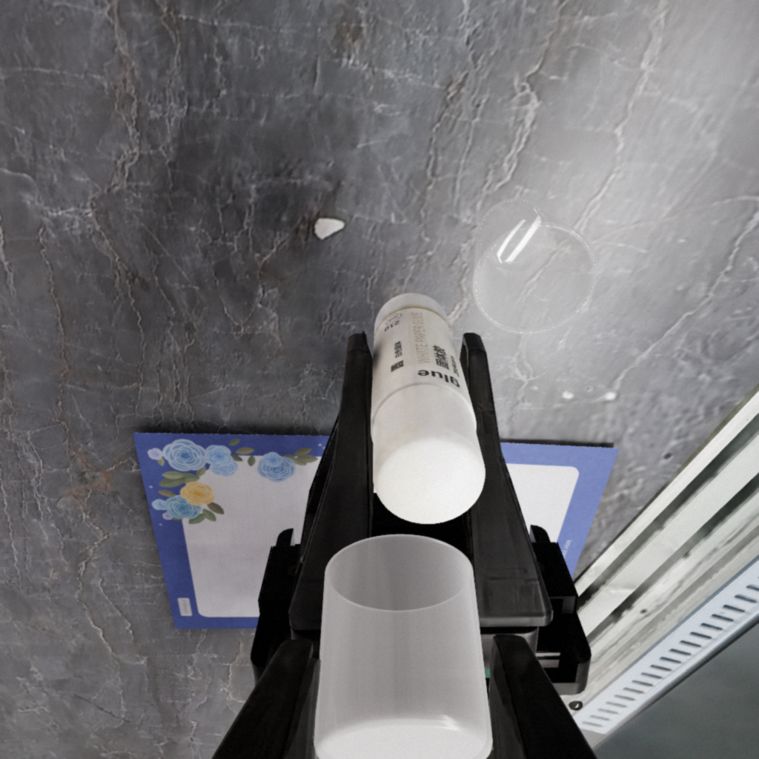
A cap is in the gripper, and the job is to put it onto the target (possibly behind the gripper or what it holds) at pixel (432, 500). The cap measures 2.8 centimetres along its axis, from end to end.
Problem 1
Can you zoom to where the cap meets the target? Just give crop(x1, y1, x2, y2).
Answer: crop(210, 309, 660, 759)
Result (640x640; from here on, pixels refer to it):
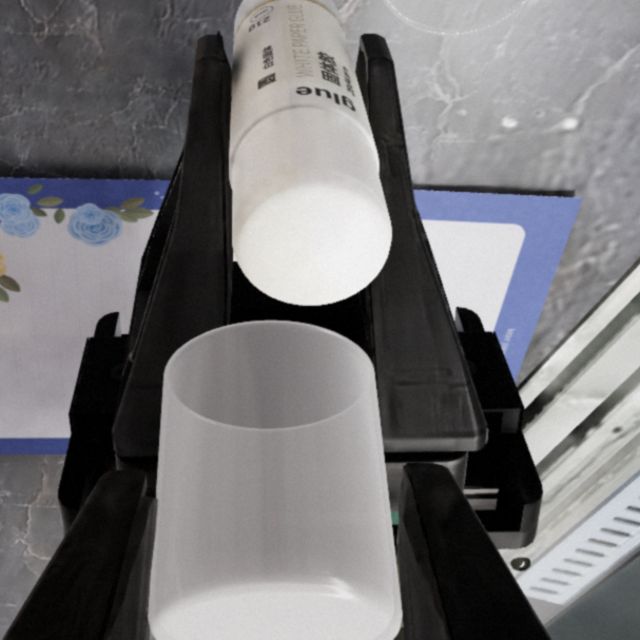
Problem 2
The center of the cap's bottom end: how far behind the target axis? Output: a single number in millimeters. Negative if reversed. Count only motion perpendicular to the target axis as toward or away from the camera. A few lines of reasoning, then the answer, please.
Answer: Leading end at (268, 379), target at (317, 271)
Gap along the axis ≈ 21.1 mm
Pushed straight on, it lands at (264, 254)
Its miss has a component of 20.7 px toward the viewer
Scale that way ≈ 5.0 px/mm
Offset = 20.7 / 5.0 = 4.1 mm
Answer: -4.1
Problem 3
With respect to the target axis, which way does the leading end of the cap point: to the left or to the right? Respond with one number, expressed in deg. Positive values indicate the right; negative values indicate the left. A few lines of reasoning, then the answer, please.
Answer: Leading end at (268, 379)
20 mm back along its center line: (273, 551)
If it were straight, that would be at (274, 541)
The difference has a component of 3.0 px to the left
At about 9.61 px/mm, that's 3.0 / 9.61 = 0.3 mm
Its back end leans asin(0.3 / 20) = 1° that way, so its leading end points to the right
Answer: 1
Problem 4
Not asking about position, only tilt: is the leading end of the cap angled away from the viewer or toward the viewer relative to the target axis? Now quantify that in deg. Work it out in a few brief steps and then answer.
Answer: Leading end at (268, 379)
20 mm back along its center line: (273, 551)
If it were straight, that would be at (274, 541)
The difference has a component of 12.1 px away from the viewer
At about 5.07 px/mm, that's 12.1 / 5.07 = 2.4 mm
Its back end leans asin(2.4 / 20) = 7° that way, so its leading end points toward the viewer
Answer: toward, 7°
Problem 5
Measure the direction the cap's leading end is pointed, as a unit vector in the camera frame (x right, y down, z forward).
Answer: [0.00, -0.67, 0.74]
